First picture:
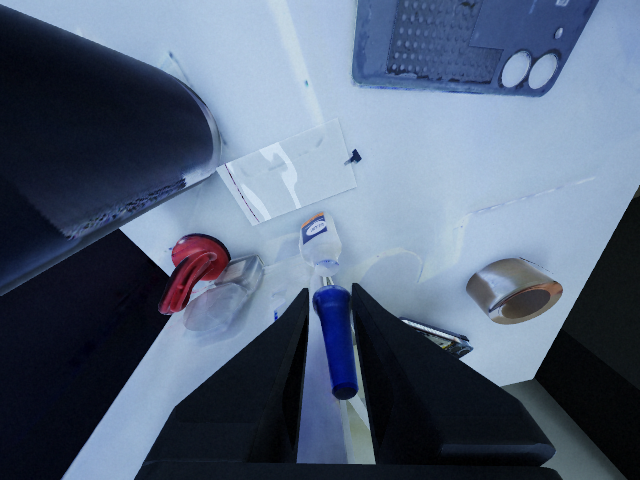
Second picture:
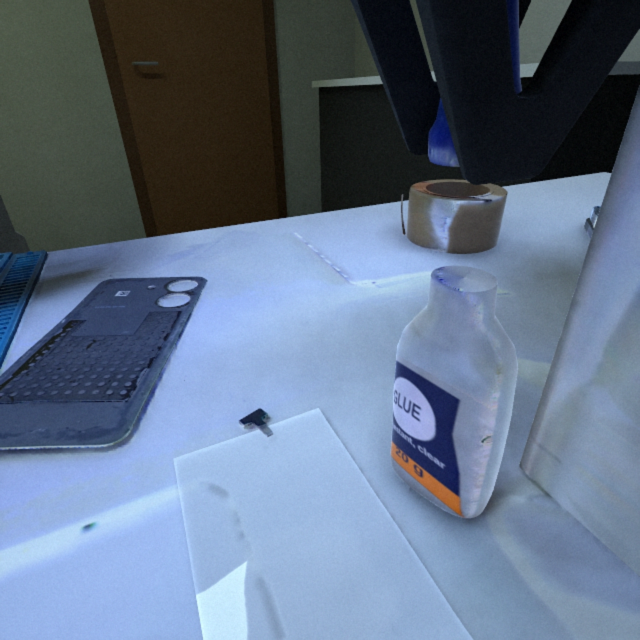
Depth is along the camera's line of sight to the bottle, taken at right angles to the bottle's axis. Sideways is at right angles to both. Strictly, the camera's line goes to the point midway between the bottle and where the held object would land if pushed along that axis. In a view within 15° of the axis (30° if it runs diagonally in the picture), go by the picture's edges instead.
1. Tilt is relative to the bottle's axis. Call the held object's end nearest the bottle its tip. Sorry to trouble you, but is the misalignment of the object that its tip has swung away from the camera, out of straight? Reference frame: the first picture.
Yes

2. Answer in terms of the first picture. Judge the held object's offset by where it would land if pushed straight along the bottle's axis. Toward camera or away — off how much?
2 mm toward the camera.

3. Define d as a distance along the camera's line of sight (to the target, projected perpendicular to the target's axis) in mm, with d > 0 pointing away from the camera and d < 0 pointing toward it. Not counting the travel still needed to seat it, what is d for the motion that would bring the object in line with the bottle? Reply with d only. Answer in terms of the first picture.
2
